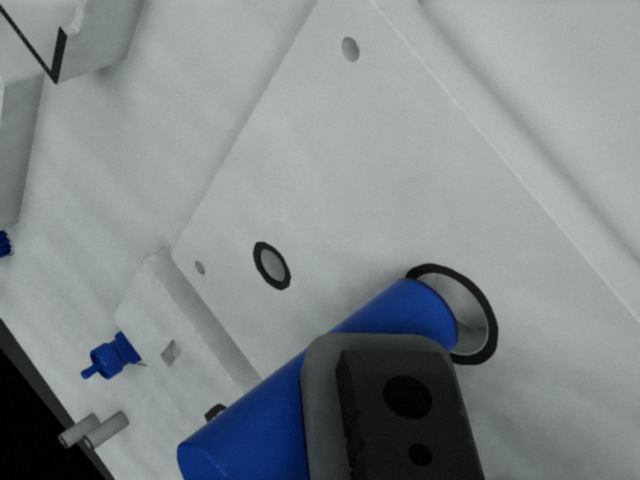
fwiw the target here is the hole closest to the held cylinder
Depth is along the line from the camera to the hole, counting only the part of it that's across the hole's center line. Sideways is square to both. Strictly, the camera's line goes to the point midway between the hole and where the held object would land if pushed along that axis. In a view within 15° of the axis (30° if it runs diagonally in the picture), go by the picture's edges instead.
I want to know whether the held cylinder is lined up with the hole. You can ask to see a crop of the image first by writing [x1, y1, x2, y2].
[130, 110, 500, 480]
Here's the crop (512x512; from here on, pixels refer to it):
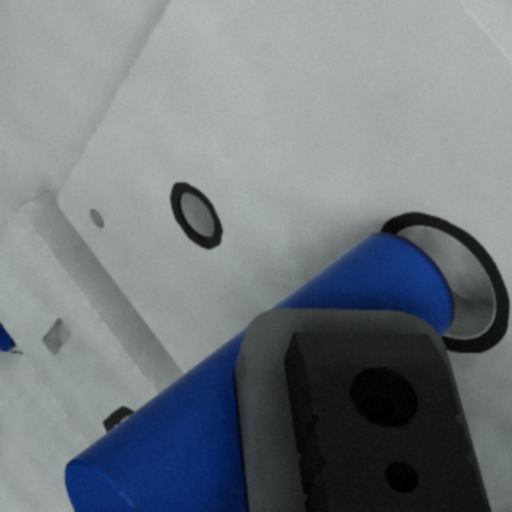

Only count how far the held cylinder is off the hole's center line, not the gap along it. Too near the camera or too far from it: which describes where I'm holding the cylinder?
Too near the camera.

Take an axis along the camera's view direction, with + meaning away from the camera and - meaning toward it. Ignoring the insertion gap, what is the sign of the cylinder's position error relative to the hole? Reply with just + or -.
-

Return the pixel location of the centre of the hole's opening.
(439, 283)

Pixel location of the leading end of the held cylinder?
(404, 284)

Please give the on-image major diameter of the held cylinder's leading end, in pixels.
126

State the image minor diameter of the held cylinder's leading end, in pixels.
78

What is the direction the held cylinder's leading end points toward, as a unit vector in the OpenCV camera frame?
[0.68, -0.44, 0.59]

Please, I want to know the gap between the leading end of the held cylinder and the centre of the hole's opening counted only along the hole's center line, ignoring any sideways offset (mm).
6.2

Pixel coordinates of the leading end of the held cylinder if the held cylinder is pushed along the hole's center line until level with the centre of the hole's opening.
(432, 261)

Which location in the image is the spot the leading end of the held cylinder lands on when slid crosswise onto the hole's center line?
(411, 307)

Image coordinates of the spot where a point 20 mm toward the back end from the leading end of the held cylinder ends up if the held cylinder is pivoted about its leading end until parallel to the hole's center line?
(303, 370)
